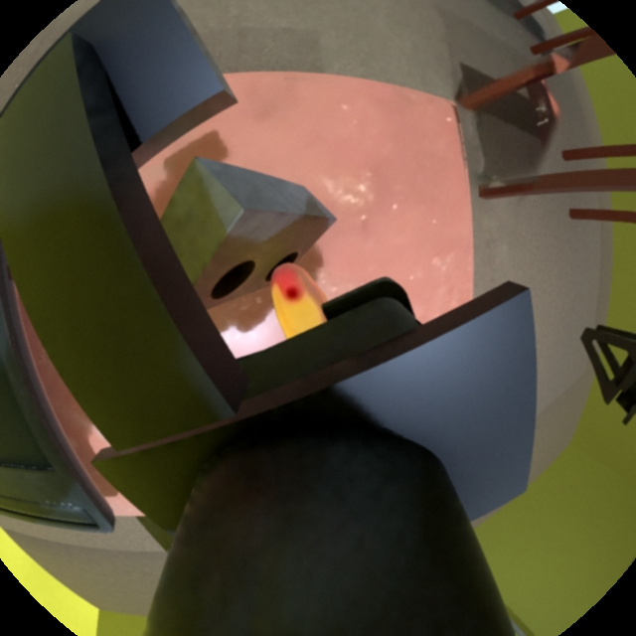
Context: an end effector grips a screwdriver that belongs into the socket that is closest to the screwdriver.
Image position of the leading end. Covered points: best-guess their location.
(282, 266)

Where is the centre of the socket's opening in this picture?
(282, 267)

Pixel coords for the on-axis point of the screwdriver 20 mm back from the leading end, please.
(297, 298)

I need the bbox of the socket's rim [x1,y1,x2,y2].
[265, 251, 298, 281]

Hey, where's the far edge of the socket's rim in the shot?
(285, 270)

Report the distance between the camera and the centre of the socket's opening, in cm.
15.7 cm

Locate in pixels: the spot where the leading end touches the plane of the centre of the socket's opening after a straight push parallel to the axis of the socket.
(280, 265)

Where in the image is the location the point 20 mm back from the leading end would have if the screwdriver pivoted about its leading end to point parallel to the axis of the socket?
(305, 293)

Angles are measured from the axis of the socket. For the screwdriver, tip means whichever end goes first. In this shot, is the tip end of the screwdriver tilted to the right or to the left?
It's tilted to the right.

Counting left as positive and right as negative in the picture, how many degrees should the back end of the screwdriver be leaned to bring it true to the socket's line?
-15°

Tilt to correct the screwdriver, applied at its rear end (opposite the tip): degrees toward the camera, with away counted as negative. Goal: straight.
-9°

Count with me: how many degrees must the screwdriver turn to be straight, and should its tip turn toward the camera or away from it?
9 degrees, toward the camera.

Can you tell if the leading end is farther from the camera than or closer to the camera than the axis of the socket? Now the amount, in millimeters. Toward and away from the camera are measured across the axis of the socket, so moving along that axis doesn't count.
Unclear from this view: probably between 9.0 mm closer and 1.0 mm farther. A closer look or another angle would help.
